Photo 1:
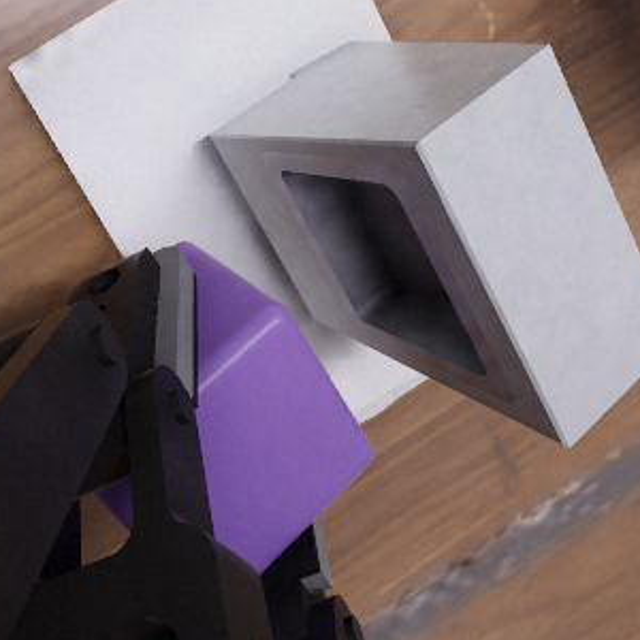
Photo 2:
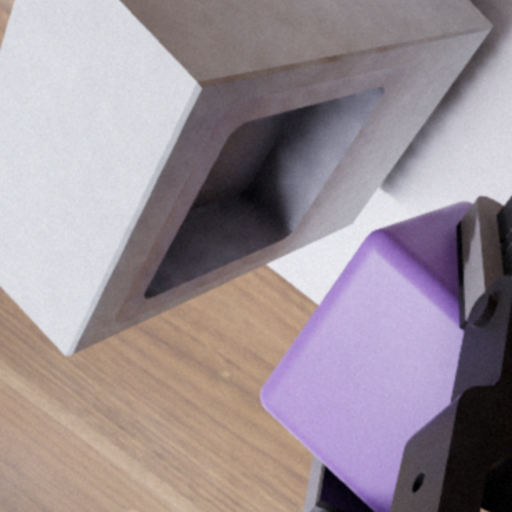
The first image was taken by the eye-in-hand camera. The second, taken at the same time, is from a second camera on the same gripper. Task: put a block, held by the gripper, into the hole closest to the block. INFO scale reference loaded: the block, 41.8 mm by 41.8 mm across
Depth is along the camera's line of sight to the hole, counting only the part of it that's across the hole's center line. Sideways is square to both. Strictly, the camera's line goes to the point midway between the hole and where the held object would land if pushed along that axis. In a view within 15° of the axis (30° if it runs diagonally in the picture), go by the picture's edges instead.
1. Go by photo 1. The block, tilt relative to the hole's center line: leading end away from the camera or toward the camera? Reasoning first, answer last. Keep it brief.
If it were straight, the block would be seen about 77° from end-on
It's seen about 80° from end-on
Its tail end leans 80 - 77 = 3° away from the camera, so its leading end points toward the camera
Final answer: toward
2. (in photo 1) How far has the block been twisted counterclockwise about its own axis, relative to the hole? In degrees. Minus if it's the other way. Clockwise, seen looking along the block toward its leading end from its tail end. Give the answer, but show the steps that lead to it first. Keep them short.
Across its leading end, its midline runs from (230, 263) to (319, 402)
Matched to the hole, that would run from (222, 259) to (328, 409)
So it's rolled about 10° clockwise
Final answer: -10
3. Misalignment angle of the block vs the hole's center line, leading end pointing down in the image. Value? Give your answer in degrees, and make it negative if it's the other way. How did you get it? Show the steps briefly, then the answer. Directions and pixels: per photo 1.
Leading end at (277, 337)
30 mm back along its center line: (160, 442)
If it were straight, that would be at (154, 434)
The difference has a component of 9.9 px down in the image
At about 5.51 px/mm, that's 9.9 / 5.51 = 1.8 mm
Its tail end leans asin(1.8 / 30) = 3° that way, so its leading end points up in the image
Final answer: -3
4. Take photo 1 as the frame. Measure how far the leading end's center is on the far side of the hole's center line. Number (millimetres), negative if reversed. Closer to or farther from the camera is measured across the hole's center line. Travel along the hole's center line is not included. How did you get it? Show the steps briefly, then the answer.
Photo 1: leading end at (277, 337), hole at (373, 264)
Photo 2: leading end at (362, 291), hole at (267, 191)
Let g be the gap along the axis, d the offset away from photo 1's camera, and s the offset downward in photo 1
s ≈ -0.6 mm
In photo 1 it looks 24.0 mm out along the axis: 0.93 g + 0.37 d = 24.0
In photo 2 it looks 0.0 mm across the axis (right is positive): 0.93 d + 0.38 s = 0.0
Solving: g = 25.7 mm, d = 0.2 mm
Final answer: 0.2
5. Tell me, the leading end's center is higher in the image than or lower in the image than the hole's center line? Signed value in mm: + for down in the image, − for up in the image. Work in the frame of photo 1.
-0.6
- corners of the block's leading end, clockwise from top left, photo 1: (185, 233), (288, 303), (382, 455), (269, 360)
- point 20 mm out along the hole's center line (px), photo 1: (301, 321)
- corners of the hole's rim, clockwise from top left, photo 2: (234, 125), (390, 84), (290, 236), (139, 303)
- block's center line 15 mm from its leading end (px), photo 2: (421, 345)
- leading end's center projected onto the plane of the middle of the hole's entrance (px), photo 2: (268, 192)
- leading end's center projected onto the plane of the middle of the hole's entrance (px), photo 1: (371, 262)
